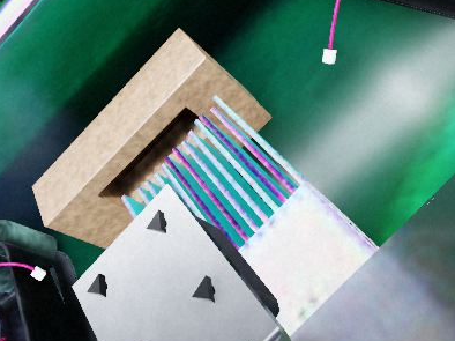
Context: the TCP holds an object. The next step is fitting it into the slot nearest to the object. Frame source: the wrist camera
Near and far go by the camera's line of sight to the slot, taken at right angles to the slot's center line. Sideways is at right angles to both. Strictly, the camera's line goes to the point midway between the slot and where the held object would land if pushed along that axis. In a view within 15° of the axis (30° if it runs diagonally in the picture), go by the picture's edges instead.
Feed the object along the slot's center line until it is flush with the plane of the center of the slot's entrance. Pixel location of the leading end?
(164, 129)

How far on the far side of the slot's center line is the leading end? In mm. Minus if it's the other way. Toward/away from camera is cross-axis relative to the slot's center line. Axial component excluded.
-16

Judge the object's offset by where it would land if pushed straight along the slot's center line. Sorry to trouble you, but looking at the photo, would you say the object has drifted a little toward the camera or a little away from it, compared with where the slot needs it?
toward

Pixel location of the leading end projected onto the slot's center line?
(173, 190)

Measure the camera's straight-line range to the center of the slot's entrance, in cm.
26.1 cm

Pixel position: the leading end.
(182, 157)

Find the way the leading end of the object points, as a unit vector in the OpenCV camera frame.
[-0.47, -0.56, 0.68]

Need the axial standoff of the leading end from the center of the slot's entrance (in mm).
22 mm

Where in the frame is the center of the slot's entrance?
(156, 161)

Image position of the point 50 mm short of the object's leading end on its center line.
(242, 230)

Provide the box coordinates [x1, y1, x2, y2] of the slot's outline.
[97, 105, 214, 211]

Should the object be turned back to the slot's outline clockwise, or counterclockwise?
counterclockwise

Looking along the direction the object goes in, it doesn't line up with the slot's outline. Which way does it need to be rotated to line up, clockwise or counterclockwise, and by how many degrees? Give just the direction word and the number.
counterclockwise 2

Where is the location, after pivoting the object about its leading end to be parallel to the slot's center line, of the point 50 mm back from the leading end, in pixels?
(235, 236)

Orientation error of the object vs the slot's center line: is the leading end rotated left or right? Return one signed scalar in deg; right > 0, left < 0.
-4
